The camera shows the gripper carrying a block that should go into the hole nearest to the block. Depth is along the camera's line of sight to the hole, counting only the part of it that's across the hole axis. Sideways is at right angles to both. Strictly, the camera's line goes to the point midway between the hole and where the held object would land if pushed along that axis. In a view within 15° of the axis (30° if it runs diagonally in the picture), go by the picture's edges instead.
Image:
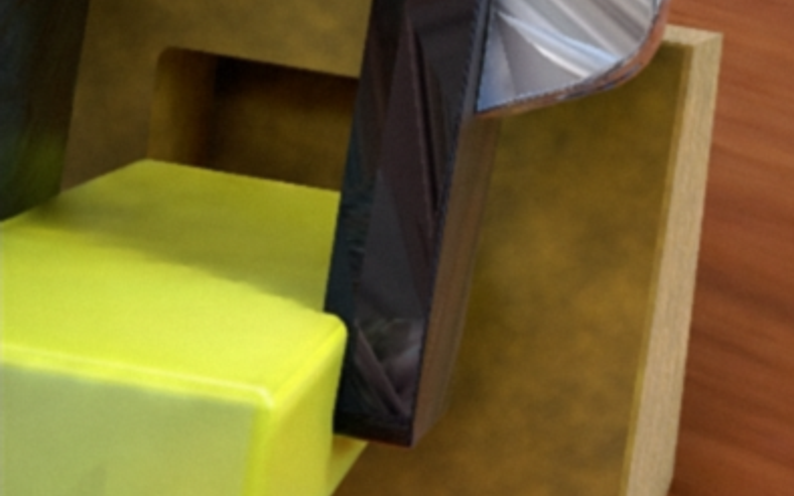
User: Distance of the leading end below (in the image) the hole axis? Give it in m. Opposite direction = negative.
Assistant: 0.0067
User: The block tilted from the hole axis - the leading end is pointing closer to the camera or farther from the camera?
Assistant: farther
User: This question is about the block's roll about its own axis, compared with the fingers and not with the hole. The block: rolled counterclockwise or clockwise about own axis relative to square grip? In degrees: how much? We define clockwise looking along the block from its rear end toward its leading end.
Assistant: 0.4° clockwise
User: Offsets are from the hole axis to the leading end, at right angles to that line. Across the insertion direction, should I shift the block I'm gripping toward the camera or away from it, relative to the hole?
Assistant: I should shift it toward the camera.
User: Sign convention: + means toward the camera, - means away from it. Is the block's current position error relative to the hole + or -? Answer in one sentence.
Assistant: The error is -.
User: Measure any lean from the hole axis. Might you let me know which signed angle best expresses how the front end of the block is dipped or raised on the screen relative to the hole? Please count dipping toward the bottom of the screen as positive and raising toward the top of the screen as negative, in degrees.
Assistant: -3.7°
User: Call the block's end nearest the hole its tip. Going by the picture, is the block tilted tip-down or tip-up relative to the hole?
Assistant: tip-up
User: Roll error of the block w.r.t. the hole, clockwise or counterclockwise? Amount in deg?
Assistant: 1.0° clockwise
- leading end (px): (285, 261)
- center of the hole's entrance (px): (313, 170)
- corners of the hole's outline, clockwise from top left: (156, 43), (494, 100), (470, 295), (138, 236)
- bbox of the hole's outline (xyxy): [138, 43, 494, 295]
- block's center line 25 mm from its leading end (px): (198, 328)
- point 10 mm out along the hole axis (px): (273, 184)
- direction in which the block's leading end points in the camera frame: [-0.01, -0.21, 0.98]
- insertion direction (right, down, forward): [0.09, -0.18, 0.98]
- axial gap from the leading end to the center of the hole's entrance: 0.0047 m
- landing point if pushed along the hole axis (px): (303, 252)
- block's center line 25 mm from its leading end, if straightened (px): (166, 319)
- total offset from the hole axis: 0.0080 m
